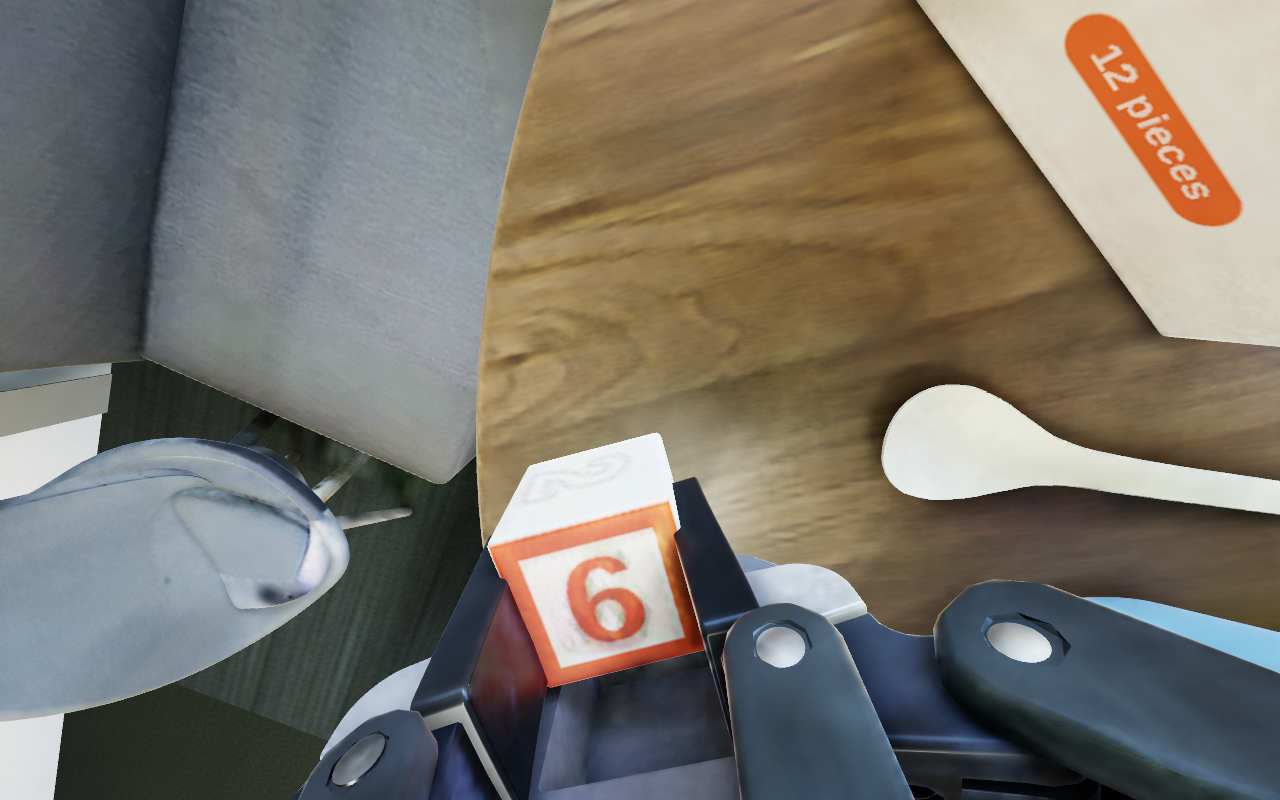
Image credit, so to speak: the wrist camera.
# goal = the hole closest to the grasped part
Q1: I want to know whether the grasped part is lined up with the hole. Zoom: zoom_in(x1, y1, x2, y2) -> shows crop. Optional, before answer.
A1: zoom_in(310, 300, 810, 800)
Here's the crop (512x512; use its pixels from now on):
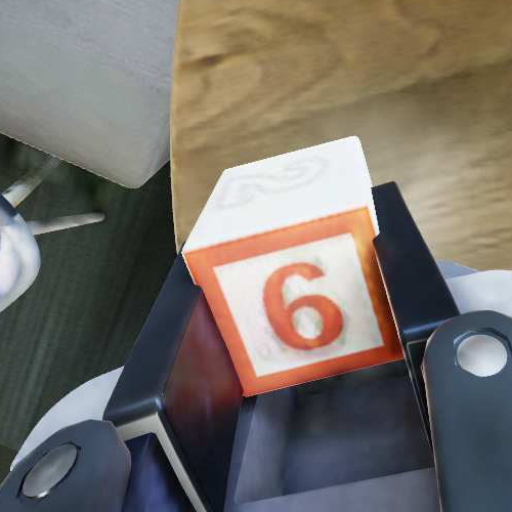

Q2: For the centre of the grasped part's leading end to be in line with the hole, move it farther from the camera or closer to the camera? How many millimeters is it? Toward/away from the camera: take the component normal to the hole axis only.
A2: 11.6 mm closer

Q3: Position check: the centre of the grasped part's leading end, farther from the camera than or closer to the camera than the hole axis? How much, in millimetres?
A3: 11.6 mm farther

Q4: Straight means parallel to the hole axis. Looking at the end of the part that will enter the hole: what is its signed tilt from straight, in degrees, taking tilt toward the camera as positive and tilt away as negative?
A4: -2°

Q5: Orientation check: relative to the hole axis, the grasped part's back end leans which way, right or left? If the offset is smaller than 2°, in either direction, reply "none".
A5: none

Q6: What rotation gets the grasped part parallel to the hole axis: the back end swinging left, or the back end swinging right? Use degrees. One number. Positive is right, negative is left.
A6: 1

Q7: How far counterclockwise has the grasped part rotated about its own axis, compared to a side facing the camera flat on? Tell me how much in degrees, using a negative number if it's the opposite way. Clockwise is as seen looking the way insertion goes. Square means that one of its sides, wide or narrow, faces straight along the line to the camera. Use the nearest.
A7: -13

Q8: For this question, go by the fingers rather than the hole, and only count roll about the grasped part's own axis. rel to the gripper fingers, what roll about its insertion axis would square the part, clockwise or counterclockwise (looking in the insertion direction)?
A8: counterclockwise

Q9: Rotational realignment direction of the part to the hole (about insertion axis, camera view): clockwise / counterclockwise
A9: clockwise

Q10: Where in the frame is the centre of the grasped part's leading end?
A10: (327, 315)

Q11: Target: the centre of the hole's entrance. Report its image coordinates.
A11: (348, 381)

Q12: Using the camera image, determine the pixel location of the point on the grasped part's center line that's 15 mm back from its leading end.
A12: (306, 250)

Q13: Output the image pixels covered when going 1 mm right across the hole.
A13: 5.8

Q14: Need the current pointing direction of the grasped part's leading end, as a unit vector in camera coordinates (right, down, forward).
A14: [0.26, 0.93, 0.26]

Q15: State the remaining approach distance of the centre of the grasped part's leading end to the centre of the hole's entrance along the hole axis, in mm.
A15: 5.3 mm

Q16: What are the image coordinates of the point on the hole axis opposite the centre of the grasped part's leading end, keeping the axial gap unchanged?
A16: (340, 356)

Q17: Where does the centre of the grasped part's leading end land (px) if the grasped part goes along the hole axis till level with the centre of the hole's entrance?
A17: (334, 338)
